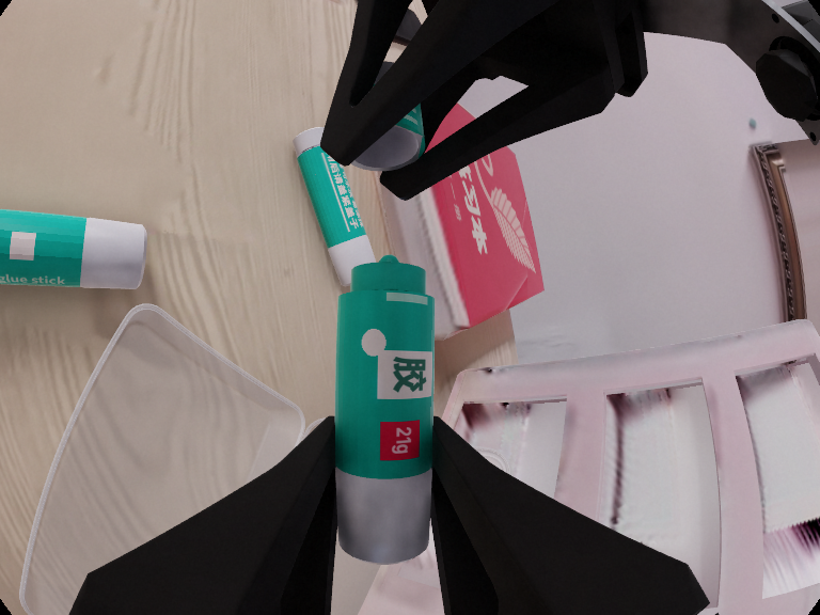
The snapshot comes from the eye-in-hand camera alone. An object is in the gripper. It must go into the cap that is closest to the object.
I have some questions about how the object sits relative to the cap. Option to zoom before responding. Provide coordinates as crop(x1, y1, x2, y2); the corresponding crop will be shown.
crop(100, 125, 590, 615)
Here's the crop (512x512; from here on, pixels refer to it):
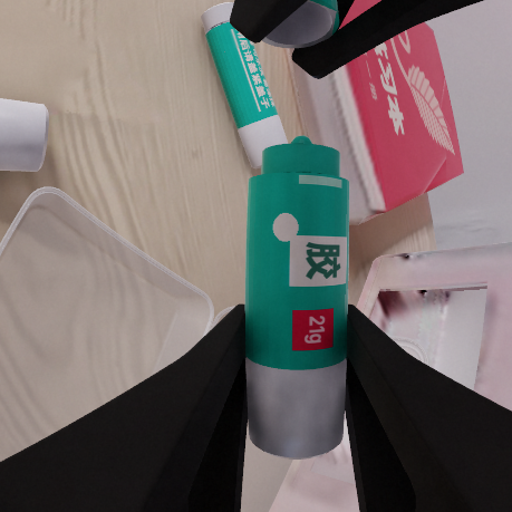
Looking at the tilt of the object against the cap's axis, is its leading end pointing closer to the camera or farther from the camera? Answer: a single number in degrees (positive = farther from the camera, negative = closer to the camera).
-3
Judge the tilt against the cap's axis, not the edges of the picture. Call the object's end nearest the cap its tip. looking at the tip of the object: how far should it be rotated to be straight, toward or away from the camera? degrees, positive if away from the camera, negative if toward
+3°
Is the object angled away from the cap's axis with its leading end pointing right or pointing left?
Right
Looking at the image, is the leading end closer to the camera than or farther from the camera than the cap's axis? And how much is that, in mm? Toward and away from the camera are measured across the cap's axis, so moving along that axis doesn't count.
2.4 mm farther
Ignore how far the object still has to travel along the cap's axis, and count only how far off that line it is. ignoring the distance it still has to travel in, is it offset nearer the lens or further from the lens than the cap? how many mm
further from the lens, 2.4 mm
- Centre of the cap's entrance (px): (295, 24)
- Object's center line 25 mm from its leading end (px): (299, 234)
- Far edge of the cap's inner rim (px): (296, 44)
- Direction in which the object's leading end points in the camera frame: [0.01, -0.99, 0.15]
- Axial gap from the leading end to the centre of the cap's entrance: 33.7 mm
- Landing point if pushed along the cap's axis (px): (295, 29)
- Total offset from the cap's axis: 2.4 mm
